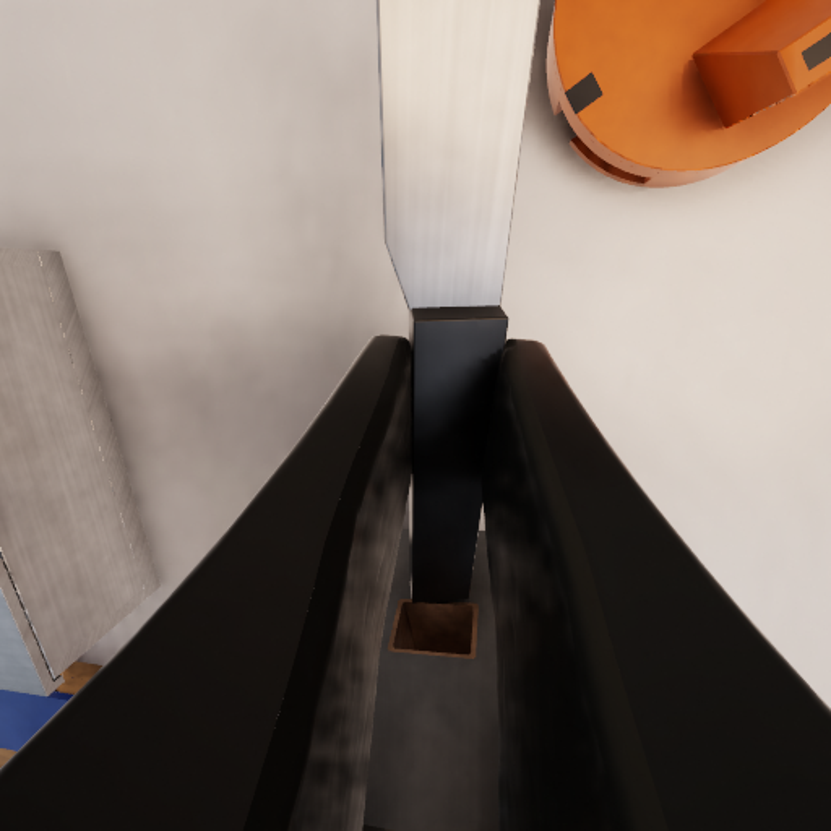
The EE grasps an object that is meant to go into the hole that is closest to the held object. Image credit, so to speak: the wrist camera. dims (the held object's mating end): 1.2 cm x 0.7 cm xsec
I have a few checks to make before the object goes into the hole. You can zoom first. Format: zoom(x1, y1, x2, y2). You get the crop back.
zoom(230, 410, 550, 730)
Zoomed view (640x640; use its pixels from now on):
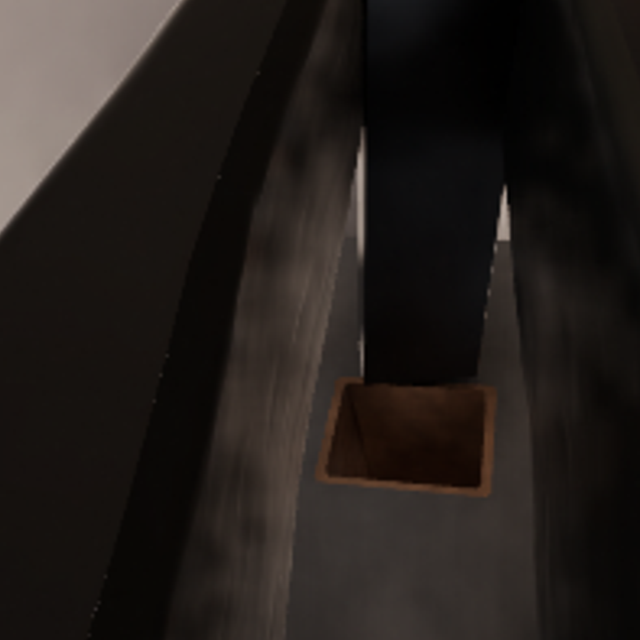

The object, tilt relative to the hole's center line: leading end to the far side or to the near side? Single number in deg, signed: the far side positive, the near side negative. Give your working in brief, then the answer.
Leading end at [416, 352]
30 mm back along its center line: [429, 151]
If it were straight, that would be at [374, 134]
The difference has a component of 23.0 px to the near side
At about 7.37 px/mm, that's 23.0 / 7.37 = 3.1 mm
Its back end leans asin(3.1 / 30) = 6° that way, so its leading end points to the far side
So: +6

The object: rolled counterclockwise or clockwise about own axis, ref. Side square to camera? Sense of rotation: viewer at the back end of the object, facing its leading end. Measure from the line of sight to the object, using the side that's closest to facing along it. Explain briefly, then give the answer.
Across its leading end, its midline runs from [360, 356] to [471, 347]
Square to the camera, that would run from [360, 346] to [472, 357]
So it's rolled about 11° counterclockwise
So: counterclockwise

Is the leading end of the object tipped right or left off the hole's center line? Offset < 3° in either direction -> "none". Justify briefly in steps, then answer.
Leading end at [416, 352]
30 mm back along its center line: [429, 151]
If it were straight, that would be at [374, 134]
The difference has a component of 50.0 px right
At about 11.39 px/mm, that's 50.0 / 11.39 = 4.4 mm
Its back end leans asin(4.4 / 30) = 8° that way, so its leading end points left
So: left

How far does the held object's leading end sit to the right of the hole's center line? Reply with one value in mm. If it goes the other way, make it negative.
+2.5

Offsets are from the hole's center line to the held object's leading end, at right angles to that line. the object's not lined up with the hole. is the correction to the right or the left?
to the left

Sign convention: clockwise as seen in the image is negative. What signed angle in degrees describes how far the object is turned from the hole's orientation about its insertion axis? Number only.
15

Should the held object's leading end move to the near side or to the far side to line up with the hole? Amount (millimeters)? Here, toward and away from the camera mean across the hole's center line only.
7.6 mm to the near side

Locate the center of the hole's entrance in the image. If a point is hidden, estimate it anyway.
[407, 432]

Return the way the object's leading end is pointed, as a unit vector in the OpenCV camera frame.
[-0.01, 0.81, 0.58]

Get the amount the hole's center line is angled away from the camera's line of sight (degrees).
33

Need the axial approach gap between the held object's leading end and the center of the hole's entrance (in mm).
1.7

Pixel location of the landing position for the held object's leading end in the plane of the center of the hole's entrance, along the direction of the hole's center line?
[418, 361]

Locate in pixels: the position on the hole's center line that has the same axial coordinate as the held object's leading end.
[405, 422]
